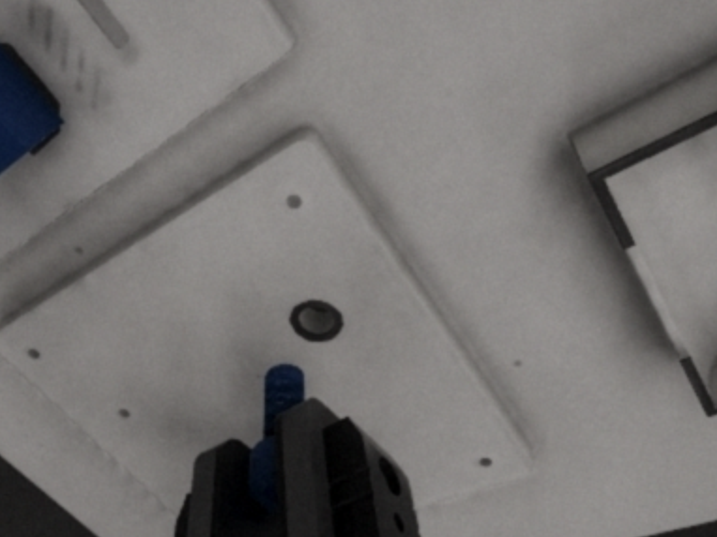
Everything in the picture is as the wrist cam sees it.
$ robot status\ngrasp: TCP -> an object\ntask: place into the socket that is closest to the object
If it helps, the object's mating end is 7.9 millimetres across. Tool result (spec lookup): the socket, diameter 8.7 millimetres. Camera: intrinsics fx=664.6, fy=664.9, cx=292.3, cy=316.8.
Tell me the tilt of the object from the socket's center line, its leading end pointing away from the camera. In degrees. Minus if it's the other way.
-1.4
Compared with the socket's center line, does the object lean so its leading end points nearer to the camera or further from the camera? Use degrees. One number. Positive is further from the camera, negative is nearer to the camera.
-1.4
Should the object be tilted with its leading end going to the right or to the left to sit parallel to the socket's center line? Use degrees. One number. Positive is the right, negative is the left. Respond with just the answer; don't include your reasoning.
10.9
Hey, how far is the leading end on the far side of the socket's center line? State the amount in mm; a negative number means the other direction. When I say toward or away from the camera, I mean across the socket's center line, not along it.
-6.9
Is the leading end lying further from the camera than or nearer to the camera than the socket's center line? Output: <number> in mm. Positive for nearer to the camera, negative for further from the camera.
6.9
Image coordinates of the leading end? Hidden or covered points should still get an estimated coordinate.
(284, 376)
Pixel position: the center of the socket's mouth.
(316, 321)
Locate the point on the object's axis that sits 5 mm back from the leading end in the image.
(284, 394)
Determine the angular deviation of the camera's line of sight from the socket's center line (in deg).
37.4
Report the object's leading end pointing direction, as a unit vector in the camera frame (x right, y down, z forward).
[-0.01, -0.64, 0.77]
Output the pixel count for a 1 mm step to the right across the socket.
4.1
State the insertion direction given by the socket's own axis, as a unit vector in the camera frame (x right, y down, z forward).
[0.17, -0.59, 0.79]
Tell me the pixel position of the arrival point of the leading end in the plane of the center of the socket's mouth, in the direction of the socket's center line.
(306, 295)
